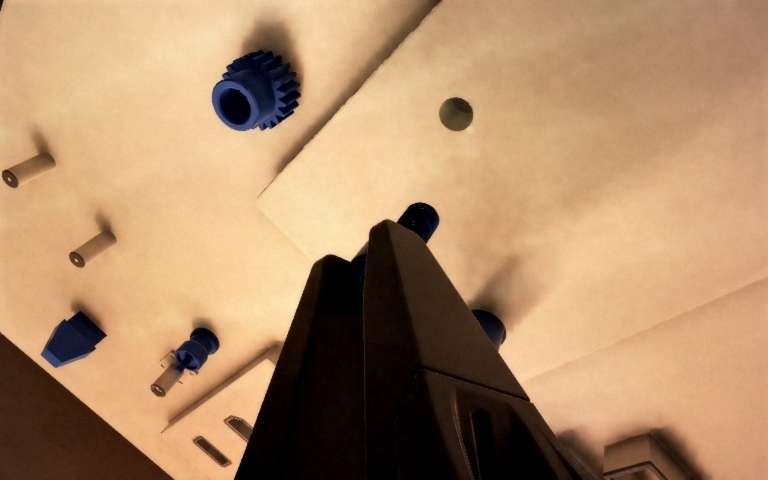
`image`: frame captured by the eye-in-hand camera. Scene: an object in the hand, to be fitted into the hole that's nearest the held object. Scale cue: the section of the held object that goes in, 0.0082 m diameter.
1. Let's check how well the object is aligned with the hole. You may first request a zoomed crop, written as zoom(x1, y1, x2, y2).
zoom(340, 40, 580, 280)
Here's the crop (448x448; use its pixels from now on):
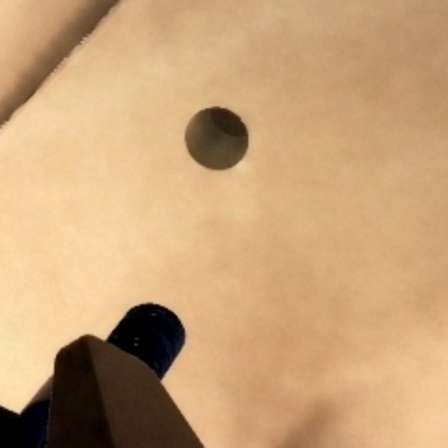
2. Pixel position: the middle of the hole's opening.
[216, 139]
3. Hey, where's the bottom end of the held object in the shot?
[154, 331]
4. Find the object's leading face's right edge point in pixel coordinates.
[186, 337]
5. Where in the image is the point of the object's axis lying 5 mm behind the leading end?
[140, 349]
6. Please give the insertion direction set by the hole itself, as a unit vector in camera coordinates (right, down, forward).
[0.34, -0.51, 0.79]
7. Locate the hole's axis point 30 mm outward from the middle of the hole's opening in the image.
[156, 223]
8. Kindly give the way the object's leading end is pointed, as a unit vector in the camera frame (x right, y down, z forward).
[0.38, -0.48, 0.79]
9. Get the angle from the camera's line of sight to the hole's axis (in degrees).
23.3
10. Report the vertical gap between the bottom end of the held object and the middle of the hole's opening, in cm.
3.15
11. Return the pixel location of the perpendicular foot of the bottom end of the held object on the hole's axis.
[152, 228]
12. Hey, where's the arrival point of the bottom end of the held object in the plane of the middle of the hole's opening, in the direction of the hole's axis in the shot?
[214, 229]
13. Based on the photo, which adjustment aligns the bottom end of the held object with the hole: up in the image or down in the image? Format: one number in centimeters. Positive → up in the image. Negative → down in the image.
+1.38
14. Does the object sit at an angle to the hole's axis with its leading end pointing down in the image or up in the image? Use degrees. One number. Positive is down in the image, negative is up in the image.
+1.4
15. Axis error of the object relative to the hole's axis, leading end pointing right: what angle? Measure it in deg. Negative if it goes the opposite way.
+2.6
